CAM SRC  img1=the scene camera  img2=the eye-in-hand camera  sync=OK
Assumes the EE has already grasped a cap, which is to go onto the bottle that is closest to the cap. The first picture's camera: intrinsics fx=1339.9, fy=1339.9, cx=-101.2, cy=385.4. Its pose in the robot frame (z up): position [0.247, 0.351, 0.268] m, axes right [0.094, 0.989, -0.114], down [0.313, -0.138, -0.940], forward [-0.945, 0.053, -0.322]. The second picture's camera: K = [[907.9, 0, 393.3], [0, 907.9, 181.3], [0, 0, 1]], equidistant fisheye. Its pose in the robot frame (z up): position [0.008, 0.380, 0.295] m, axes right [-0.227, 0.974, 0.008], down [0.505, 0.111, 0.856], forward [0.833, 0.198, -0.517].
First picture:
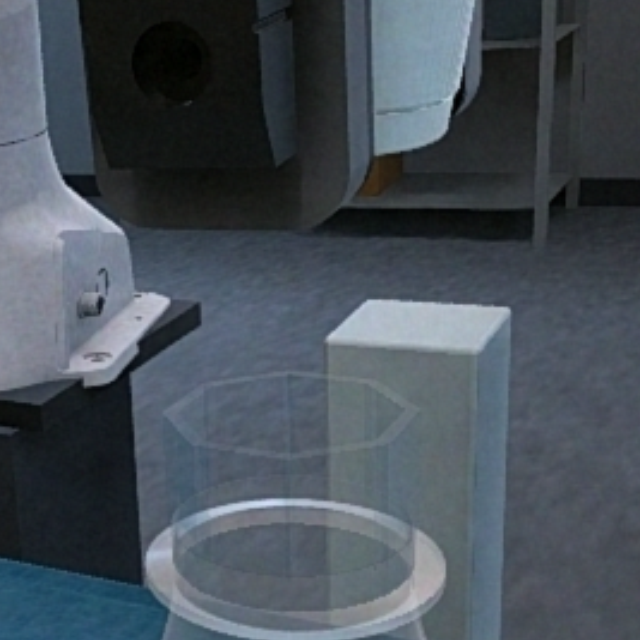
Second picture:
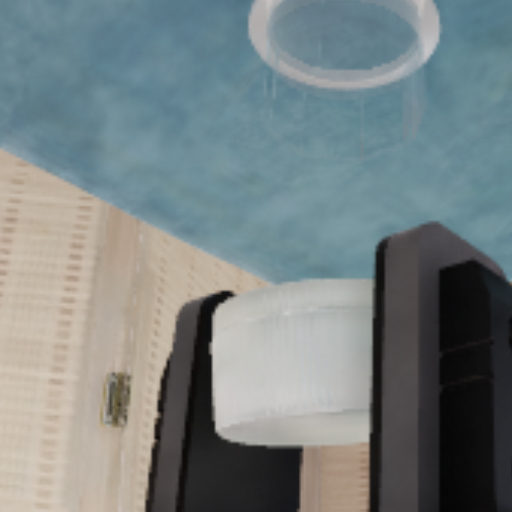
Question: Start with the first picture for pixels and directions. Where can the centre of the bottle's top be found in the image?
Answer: (287, 411)
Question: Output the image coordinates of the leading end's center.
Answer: (276, 116)
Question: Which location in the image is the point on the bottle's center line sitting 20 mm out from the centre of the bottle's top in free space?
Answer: (283, 223)
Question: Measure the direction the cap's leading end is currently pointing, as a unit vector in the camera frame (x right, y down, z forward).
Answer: [0.00, 0.91, 0.42]
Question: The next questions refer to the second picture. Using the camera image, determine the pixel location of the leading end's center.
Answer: (325, 311)
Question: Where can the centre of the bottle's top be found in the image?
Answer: (341, 117)
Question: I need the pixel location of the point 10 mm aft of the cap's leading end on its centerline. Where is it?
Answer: (329, 383)
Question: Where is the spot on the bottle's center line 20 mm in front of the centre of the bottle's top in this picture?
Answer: (338, 234)
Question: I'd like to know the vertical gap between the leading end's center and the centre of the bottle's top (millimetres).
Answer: 31.1
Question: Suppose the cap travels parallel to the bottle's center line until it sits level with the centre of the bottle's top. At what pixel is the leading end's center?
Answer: (331, 124)
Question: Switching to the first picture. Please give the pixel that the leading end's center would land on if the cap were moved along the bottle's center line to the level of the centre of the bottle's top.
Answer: (283, 419)
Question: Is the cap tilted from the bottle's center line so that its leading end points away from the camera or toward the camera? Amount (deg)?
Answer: 4° away
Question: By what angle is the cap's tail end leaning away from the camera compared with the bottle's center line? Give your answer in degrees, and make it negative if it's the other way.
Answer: -4
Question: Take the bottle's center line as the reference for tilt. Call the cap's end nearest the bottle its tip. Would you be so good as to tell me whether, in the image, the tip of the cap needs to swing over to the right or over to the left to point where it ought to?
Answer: It needs to swing 8° over to the right.
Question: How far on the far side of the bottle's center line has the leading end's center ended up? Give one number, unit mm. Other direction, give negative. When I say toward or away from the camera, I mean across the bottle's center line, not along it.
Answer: -2.3
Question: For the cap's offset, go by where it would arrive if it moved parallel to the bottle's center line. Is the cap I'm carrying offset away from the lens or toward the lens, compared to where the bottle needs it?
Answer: It's offset toward the lens.
